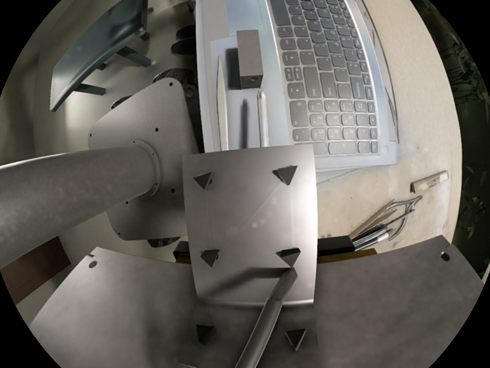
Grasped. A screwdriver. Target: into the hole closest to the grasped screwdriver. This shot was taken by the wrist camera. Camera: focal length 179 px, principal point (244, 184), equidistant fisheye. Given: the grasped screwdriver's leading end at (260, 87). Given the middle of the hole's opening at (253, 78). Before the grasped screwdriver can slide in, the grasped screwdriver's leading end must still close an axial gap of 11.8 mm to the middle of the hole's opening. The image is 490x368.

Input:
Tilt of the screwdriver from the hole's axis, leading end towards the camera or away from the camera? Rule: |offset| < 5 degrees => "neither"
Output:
away

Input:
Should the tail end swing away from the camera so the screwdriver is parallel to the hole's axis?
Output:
yes

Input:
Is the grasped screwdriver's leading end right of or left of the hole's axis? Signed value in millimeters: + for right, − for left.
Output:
+5.2

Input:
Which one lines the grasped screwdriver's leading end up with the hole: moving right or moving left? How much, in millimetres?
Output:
left, 5.2 mm

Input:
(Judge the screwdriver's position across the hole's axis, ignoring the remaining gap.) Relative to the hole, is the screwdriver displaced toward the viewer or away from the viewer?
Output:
Toward the viewer

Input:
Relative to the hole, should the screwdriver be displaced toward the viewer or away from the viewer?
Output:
Away from the viewer

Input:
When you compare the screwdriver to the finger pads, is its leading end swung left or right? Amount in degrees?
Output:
right, 1 degree
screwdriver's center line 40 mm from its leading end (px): (263, 130)
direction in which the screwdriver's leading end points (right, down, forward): [-0.04, -1.00, -0.02]
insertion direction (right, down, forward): [-0.07, -0.97, -0.21]
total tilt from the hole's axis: 11 degrees
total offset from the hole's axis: 10.2 mm
